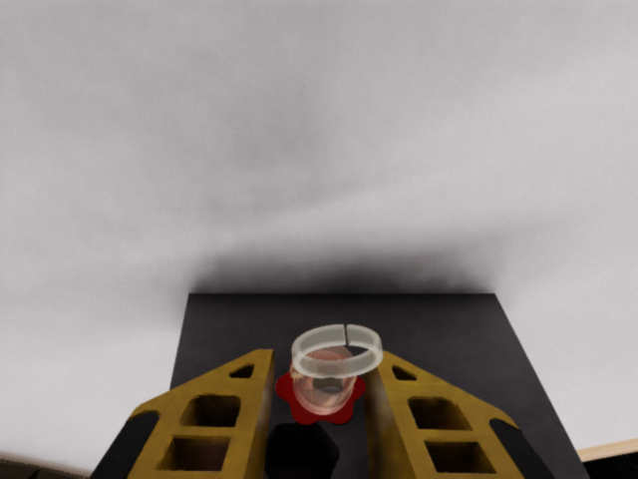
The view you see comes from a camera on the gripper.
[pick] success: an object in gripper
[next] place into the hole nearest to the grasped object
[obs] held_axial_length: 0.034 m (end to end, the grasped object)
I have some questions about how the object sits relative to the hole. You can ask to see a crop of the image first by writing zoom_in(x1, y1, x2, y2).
zoom_in(150, 209, 420, 479)
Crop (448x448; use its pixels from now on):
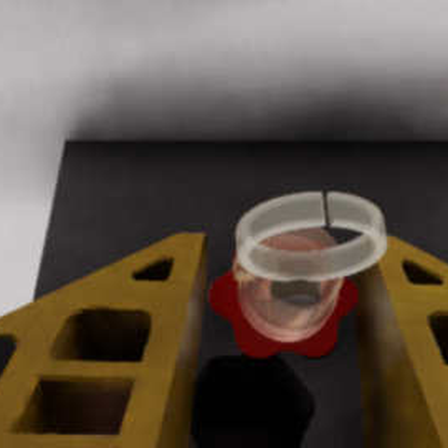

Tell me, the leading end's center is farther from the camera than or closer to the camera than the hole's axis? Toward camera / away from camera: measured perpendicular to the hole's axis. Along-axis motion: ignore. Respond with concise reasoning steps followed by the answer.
Leading end at (282, 300), hole at (247, 407)
Gap along the axis ≈ 27.6 mm
Pushed straight in, it lands at (269, 375)
Its miss has a component of 36.1 px farther from the camera
Scale that way ≈ 5.42 px/mm
Offset = 36.1 / 5.42 = 6.7 mm
Answer: Farther

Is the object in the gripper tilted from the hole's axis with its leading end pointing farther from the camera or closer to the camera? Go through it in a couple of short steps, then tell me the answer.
Leading end at (282, 300)
30 mm back along its center line: (321, 220)
If it were straight, that would be at (301, 188)
The difference has a component of 26.7 px closer to the camera
At about 6.0 px/mm, that's 26.7 / 6.0 = 4.4 mm
Its tail end leans asin(4.4 / 30) = 8° that way, so its leading end points farther from the camera
Answer: Farther

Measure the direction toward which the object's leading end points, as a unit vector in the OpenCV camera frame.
[-0.17, 0.63, 0.76]

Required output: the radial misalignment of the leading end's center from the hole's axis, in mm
7.3 mm
